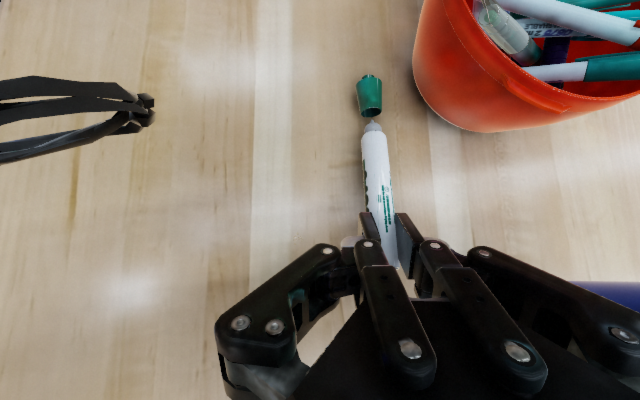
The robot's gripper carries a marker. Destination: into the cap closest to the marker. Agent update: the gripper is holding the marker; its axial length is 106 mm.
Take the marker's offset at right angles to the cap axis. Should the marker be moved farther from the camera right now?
No
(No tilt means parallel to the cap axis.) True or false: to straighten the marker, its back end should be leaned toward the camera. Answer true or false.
false
